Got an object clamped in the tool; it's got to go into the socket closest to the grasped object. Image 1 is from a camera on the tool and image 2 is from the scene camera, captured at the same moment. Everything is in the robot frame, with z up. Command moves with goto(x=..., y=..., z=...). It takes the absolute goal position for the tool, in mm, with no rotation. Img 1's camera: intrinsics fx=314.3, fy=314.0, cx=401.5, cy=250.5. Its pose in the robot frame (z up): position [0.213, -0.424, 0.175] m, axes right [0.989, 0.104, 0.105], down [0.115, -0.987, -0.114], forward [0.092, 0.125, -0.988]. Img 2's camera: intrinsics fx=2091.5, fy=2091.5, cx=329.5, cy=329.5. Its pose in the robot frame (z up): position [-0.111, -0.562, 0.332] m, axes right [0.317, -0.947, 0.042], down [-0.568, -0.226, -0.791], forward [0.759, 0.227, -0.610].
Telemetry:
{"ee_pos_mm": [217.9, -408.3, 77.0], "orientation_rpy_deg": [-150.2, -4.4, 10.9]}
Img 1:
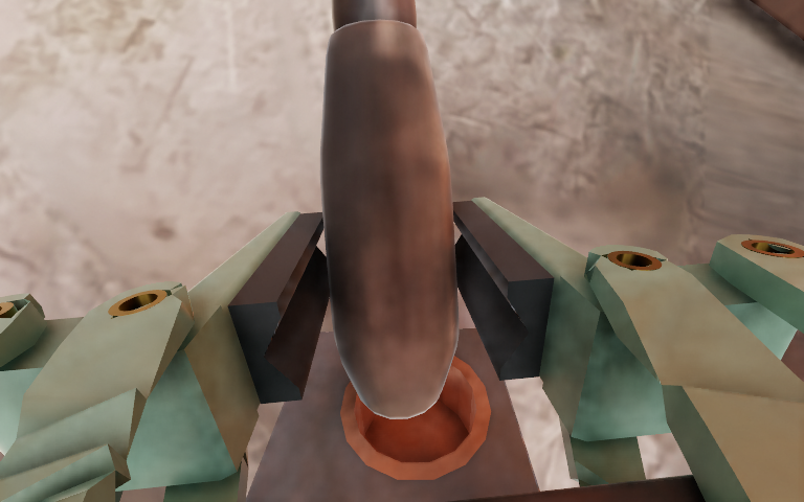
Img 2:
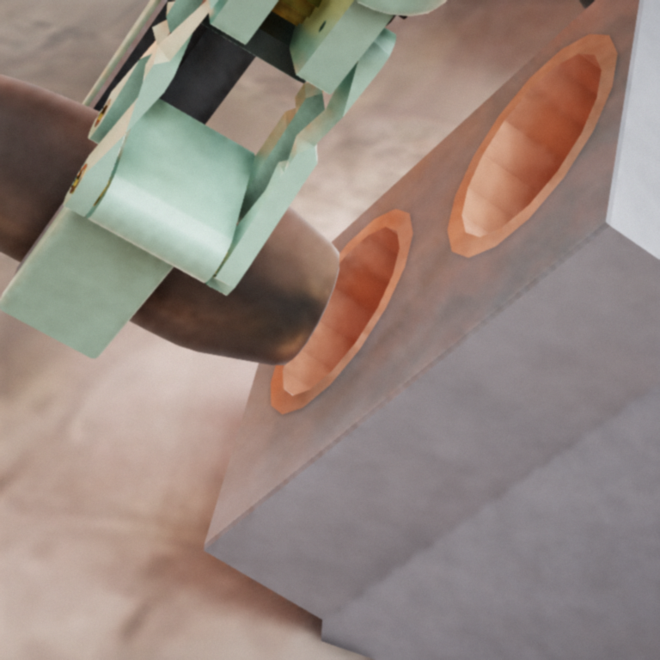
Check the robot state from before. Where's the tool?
[217.9, -408.3, 77.0]

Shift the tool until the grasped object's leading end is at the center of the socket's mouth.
goto(x=223.5, y=-412.4, z=74.0)

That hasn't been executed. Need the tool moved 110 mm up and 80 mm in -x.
goto(x=137.9, y=-408.3, z=187.0)

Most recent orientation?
[-150.2, -4.4, 10.9]
